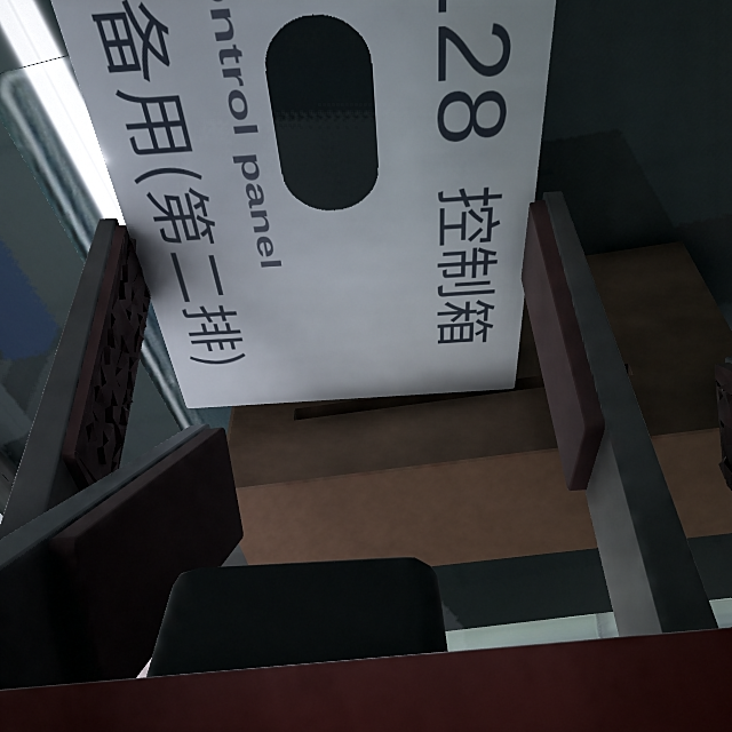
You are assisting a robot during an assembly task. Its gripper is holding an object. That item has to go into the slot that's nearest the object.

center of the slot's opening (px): (458, 392)
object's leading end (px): (349, 398)
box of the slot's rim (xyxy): [293, 363, 633, 420]
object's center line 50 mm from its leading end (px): (331, 230)
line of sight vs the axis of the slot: 47.4°
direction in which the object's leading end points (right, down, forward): [0.06, 0.69, 0.72]
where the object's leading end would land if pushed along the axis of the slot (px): (353, 412)
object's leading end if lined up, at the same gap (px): (456, 377)
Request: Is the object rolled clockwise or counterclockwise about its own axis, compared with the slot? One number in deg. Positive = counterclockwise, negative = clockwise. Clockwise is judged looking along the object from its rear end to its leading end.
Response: 0.7
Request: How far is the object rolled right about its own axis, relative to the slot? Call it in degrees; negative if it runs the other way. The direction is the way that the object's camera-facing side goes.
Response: 0.7
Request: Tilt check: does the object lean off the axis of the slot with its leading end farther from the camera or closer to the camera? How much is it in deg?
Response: farther, 6.9°
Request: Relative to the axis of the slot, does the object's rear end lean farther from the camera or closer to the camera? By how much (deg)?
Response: closer, 6.9°
